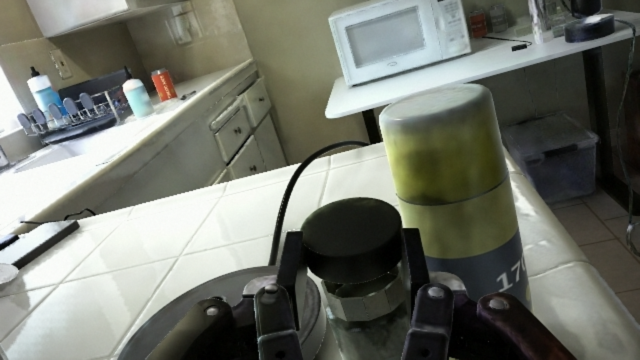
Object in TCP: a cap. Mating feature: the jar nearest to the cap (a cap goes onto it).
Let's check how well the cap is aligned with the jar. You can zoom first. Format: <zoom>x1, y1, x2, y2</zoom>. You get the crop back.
<zoom>290, 170, 440, 320</zoom>
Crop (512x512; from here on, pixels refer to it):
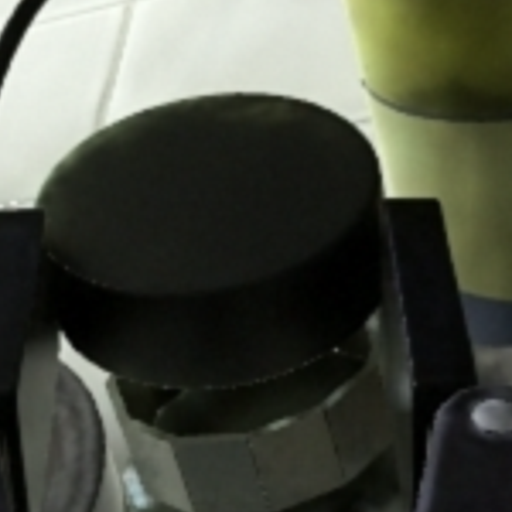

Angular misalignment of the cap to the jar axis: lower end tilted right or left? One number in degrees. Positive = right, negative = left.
-4

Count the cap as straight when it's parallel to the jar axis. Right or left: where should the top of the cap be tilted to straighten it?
left

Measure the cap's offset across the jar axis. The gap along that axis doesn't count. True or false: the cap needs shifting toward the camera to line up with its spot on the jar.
False

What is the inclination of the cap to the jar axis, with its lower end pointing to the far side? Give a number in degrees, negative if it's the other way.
9

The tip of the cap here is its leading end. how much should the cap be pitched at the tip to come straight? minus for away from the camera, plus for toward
+9°
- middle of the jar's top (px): (246, 353)
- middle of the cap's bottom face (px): (221, 276)
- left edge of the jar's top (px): (106, 396)
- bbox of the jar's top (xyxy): [108, 274, 387, 443]
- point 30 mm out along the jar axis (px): (183, 154)
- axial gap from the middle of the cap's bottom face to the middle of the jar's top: 13.0 mm
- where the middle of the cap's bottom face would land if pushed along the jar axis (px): (248, 360)
